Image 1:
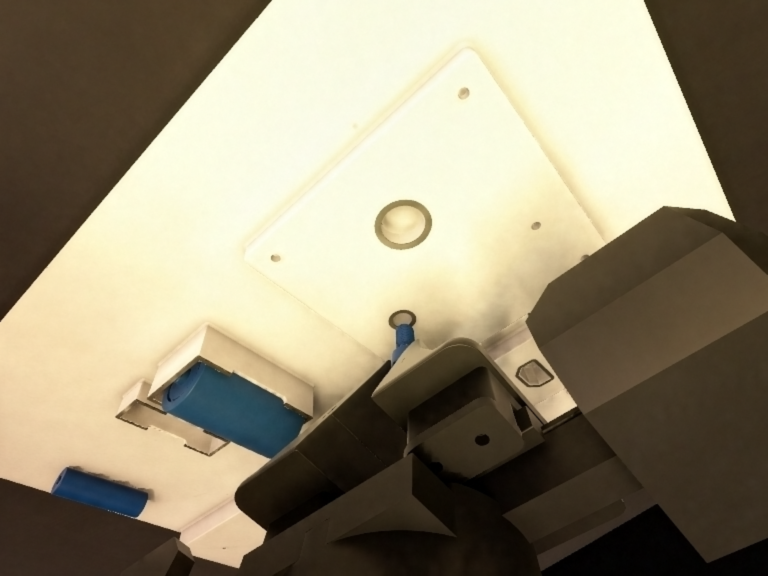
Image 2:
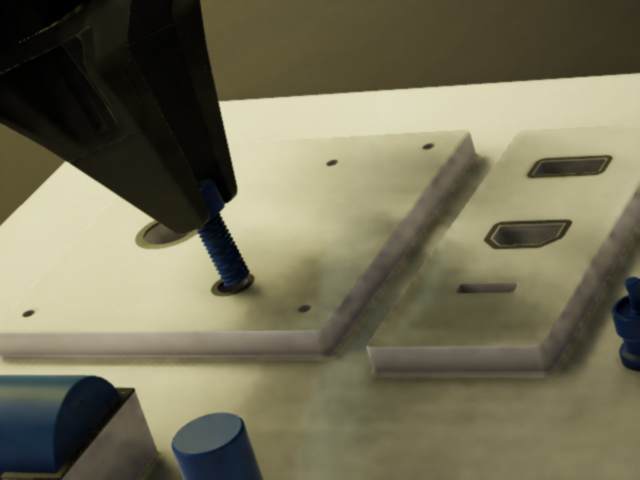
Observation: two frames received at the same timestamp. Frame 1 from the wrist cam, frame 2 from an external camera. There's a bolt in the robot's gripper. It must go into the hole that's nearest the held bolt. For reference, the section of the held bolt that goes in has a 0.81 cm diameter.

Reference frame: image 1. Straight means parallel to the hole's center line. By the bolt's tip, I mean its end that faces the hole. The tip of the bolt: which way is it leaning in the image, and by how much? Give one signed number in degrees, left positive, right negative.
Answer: -4°

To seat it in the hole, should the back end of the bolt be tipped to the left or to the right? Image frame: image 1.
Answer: right

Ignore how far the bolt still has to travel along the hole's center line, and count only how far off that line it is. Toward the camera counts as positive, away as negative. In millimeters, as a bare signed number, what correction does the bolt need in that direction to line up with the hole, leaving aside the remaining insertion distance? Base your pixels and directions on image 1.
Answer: 4.1

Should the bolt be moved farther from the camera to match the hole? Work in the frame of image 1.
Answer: No

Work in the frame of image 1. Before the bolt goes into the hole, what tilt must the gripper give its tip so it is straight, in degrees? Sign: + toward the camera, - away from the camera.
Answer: +13°
